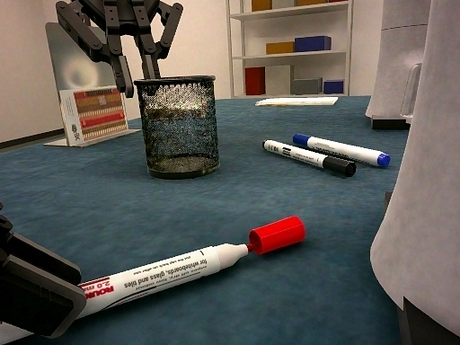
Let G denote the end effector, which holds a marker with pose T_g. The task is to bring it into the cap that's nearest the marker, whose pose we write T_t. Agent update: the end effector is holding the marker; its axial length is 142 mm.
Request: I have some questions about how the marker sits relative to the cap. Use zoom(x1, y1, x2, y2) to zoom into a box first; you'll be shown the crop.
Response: zoom(180, 180, 280, 280)
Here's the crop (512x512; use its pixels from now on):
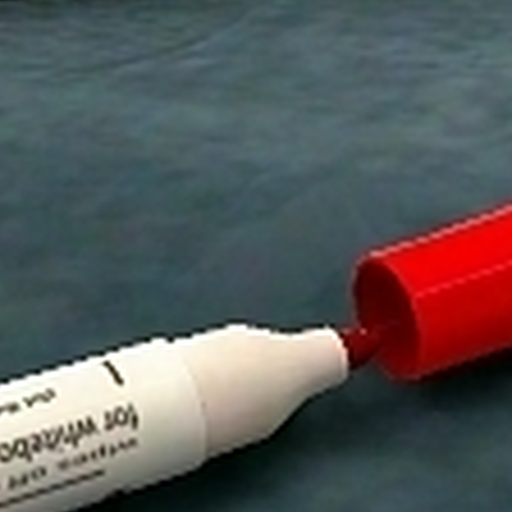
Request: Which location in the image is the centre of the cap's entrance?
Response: x=386, y=318
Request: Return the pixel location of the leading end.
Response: x=378, y=341
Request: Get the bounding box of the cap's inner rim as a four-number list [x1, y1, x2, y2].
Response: [356, 262, 418, 373]
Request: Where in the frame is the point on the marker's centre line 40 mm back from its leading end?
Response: x=60, y=440
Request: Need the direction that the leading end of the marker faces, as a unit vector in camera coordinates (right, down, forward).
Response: [0.88, -0.17, 0.45]
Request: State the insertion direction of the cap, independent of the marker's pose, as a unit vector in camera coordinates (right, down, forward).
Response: [0.87, -0.19, 0.45]
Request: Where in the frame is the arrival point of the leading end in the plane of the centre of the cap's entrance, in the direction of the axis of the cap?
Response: x=394, y=335
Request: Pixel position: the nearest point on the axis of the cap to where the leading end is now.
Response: x=369, y=323
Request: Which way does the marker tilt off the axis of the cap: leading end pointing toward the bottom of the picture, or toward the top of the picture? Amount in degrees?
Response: Down, 1°
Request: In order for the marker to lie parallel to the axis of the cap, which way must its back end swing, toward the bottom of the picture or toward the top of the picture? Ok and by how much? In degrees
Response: Down, 1°
